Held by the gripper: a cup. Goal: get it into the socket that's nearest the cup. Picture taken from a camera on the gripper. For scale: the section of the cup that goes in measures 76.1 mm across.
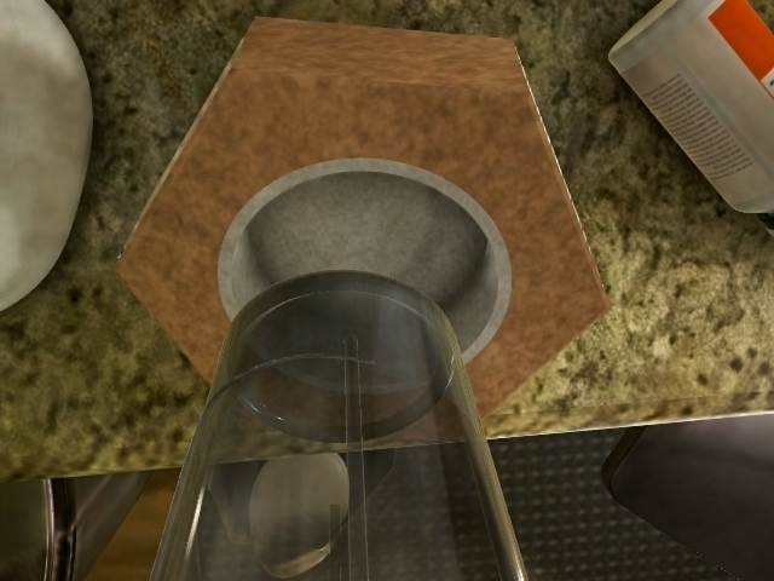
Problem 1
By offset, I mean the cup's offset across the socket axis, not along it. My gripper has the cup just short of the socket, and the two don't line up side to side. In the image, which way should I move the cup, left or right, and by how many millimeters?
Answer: Right, 5.6 mm
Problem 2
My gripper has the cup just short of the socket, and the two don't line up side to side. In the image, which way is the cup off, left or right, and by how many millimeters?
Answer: Left, 5.6 mm
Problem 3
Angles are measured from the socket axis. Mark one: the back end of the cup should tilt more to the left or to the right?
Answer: left
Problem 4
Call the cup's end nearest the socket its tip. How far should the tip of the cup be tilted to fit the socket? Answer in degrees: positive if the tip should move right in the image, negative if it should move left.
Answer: +4.1°
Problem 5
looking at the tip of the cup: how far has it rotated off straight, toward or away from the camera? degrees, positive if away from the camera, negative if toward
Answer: -3.1°
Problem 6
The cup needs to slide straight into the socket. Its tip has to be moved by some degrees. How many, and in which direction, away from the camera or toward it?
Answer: 3.1 degrees, away from the camera.
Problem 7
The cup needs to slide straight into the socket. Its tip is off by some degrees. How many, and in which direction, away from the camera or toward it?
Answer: 3.1 degrees, toward the camera.
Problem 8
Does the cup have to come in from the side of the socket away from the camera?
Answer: Yes
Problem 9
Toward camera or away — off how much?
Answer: 20.8 mm away from the camera.
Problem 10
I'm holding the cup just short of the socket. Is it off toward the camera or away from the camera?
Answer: It's off away from the camera.
